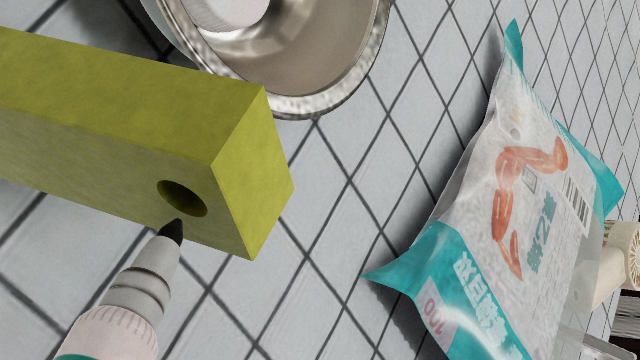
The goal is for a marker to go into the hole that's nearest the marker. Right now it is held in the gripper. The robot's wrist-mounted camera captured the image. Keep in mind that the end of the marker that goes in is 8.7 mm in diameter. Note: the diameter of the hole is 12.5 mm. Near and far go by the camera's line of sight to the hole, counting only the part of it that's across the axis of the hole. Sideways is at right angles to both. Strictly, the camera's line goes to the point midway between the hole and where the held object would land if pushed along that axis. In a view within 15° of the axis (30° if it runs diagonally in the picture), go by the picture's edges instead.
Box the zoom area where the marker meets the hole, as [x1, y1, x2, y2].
[90, 120, 300, 330]
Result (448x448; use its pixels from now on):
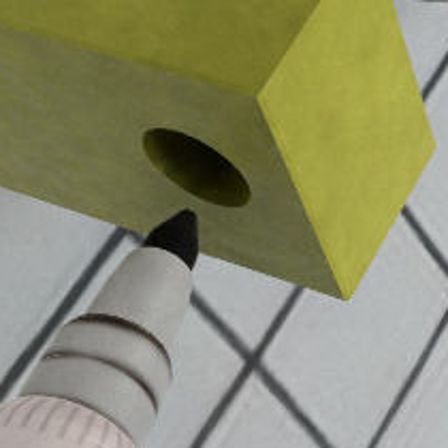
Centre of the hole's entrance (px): (196,168)
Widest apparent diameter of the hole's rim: 125 px
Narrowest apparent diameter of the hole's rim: 50 px
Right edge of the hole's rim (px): (248,202)
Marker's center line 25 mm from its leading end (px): (87,409)
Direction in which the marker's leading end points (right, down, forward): [0.22, -0.65, 0.72]
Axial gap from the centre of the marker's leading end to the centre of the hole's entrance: 3.9 mm
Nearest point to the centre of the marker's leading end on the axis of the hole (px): (176,198)
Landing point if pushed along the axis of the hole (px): (209,184)
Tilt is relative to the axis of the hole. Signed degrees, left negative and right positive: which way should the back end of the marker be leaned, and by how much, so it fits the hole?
-4°
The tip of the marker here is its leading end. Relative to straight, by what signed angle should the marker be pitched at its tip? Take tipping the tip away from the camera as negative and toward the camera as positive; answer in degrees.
+17°
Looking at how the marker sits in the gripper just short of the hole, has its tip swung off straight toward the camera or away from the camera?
Its tip has swung 17° away from the camera.
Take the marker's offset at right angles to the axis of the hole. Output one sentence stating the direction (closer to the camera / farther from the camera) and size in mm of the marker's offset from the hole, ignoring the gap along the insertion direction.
The marker is 1.5 mm farther from the camera.
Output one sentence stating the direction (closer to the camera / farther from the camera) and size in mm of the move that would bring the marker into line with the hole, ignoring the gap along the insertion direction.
Move it 1.5 mm closer to the camera.
